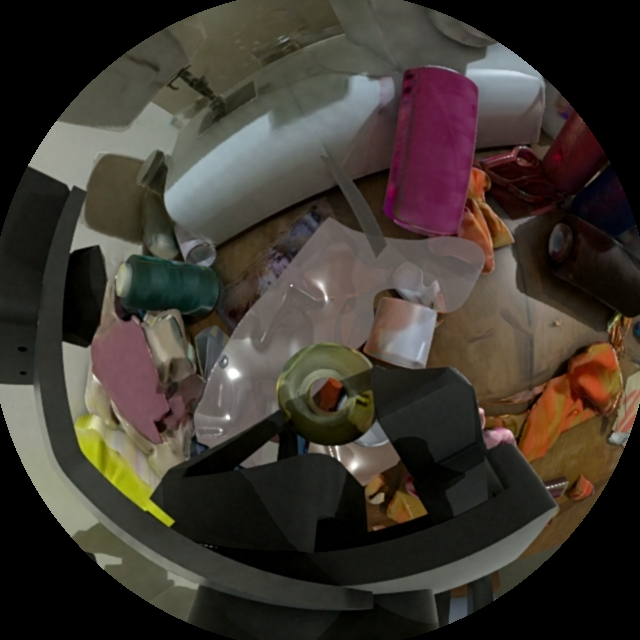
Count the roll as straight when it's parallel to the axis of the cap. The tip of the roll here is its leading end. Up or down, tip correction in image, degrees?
Up 4°
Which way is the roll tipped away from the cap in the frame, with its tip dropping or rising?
dropping
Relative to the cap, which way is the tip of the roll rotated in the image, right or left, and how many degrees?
Left, 7 degrees
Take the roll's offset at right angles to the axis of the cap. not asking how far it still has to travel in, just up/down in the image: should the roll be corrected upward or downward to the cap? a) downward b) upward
a
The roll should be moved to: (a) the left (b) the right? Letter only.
b
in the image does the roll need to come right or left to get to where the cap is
right
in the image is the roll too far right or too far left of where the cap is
too far left
